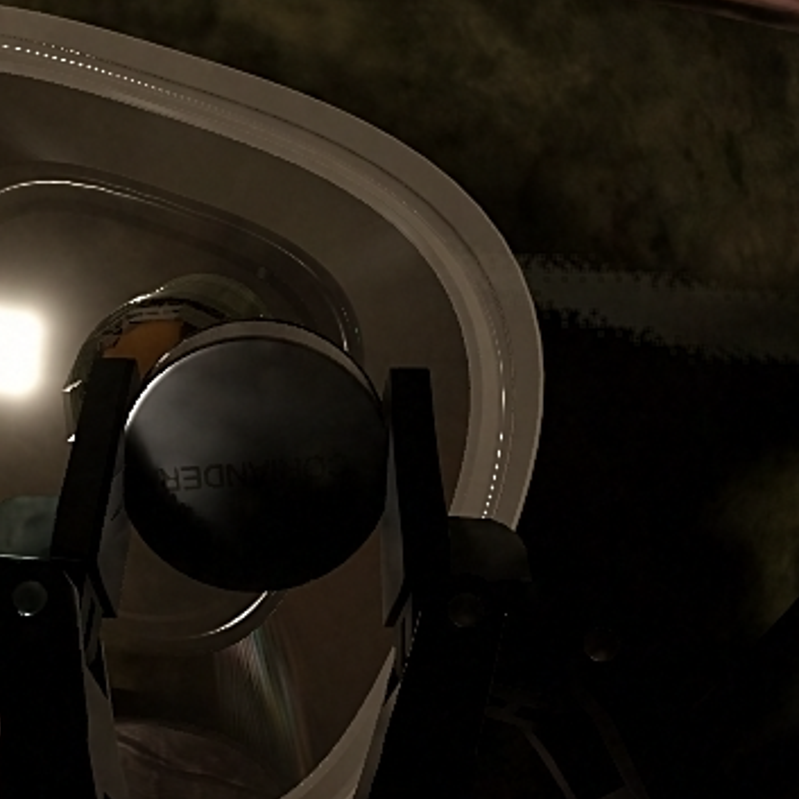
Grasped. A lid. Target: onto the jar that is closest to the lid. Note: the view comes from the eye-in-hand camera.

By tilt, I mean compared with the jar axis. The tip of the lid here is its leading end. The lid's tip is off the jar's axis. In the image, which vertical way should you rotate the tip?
Down
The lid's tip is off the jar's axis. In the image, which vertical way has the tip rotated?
Up
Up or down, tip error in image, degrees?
Up 3°
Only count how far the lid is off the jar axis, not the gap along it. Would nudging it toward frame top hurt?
No
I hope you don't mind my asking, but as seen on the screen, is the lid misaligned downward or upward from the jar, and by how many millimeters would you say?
Downward, 3.7 mm
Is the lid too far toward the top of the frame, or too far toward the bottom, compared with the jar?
Too far toward the bottom
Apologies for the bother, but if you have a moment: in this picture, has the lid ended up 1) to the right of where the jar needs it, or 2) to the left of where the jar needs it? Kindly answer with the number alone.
1
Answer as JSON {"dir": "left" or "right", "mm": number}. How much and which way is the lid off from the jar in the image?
{"dir": "right", "mm": 17.4}
